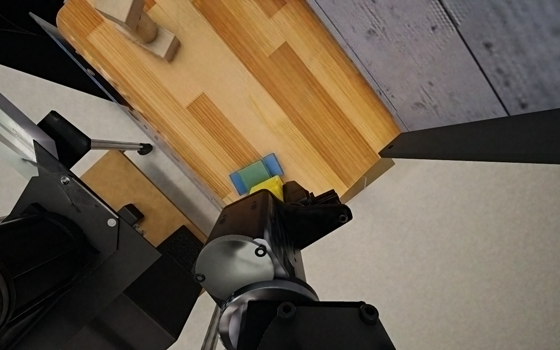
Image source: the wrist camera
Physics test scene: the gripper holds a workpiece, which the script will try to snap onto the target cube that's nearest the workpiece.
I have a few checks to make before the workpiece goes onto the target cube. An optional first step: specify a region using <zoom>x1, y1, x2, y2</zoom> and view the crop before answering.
<zoom>190, 110, 320, 240</zoom>
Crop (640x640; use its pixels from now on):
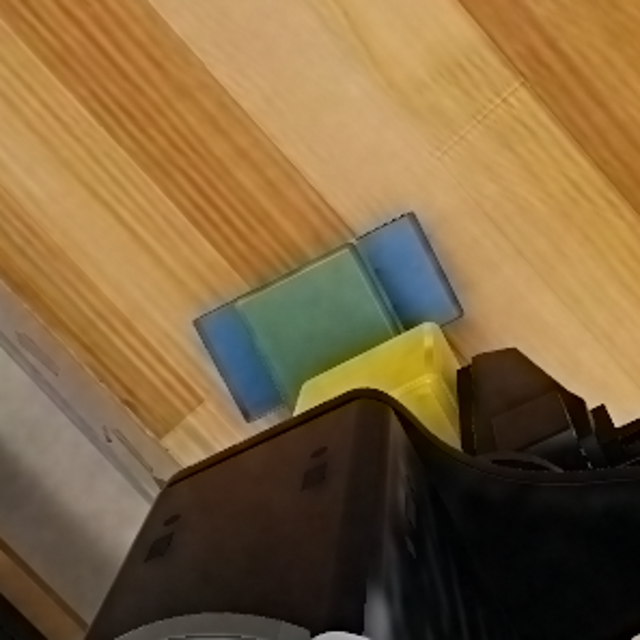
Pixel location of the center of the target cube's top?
[324, 334]
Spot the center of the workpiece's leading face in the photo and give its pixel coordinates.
[402, 414]
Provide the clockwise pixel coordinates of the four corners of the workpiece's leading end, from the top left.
[297, 383], [434, 316], [504, 444], [372, 506]
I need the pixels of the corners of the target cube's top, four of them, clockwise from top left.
[229, 302], [351, 239], [417, 365], [297, 427]
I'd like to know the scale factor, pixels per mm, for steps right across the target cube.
4.7
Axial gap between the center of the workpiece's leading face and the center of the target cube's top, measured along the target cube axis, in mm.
Can't tell exactly when looking along the axis: probably 14 to 36 mm. A look from the side would settle it.
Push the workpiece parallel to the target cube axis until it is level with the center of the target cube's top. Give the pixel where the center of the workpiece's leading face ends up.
[400, 396]
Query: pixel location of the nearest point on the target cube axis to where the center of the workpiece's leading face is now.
[318, 346]
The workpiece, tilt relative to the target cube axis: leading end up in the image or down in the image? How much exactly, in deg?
12 degrees up
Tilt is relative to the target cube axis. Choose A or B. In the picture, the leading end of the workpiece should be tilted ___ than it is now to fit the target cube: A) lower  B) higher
A
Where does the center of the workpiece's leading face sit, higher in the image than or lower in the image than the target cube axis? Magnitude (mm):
14 mm lower
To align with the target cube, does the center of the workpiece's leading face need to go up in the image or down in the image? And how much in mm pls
14 mm up
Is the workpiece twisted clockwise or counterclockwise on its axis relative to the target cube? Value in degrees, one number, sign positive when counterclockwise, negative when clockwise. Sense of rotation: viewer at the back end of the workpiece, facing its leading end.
+1
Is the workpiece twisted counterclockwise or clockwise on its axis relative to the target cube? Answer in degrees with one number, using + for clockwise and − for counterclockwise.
-1
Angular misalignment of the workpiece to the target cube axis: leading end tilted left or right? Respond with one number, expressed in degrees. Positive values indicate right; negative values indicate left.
+2
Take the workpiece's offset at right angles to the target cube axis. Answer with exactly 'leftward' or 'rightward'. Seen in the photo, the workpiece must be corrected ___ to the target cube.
leftward
